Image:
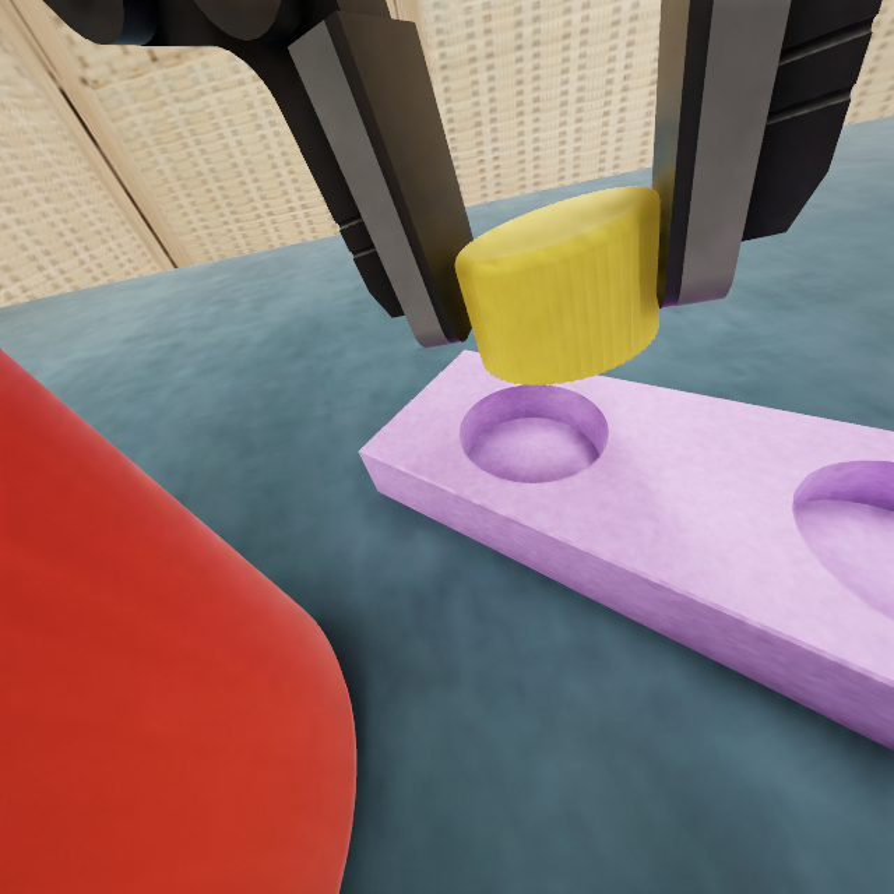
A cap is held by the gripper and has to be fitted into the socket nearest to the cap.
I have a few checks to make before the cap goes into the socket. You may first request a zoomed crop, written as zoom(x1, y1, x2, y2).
zoom(400, 170, 790, 560)
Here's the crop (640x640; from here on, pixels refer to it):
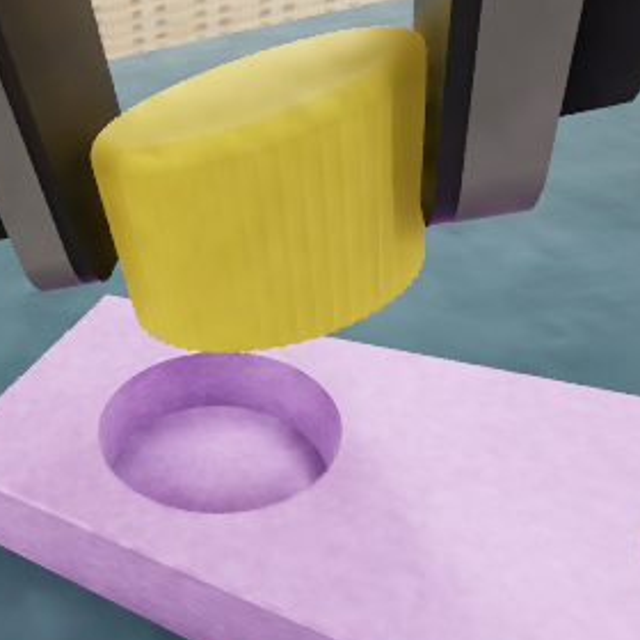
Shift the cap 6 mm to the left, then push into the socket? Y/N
No. Swing the cap's tail end 10 deg to the right and 3 deg toward the viewer, pivoting on its leading end. Then make that move, and guide it straight in.
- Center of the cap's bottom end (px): (267, 277)
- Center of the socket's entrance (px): (214, 421)
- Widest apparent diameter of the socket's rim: 245 px
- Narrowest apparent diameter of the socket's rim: 162 px
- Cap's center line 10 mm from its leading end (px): (253, 184)
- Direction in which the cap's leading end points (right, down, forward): [0.33, 0.73, 0.60]
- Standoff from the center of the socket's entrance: 21 mm
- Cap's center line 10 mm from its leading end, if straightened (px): (272, 182)
